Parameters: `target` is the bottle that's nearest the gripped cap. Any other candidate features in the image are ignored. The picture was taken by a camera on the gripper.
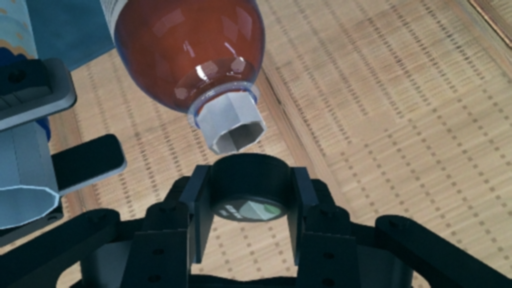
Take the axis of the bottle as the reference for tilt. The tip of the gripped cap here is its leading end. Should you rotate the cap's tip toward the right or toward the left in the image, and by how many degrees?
Toward the left, 23°
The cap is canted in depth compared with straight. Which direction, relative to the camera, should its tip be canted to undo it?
Toward the camera
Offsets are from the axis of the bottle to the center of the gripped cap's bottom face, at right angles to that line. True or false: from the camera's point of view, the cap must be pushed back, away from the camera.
False
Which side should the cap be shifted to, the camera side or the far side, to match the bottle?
The camera side, 2 mm.
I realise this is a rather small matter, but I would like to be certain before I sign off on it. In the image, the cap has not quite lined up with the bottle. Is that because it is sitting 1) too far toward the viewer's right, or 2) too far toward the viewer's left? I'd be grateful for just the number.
2
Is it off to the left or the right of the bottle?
left
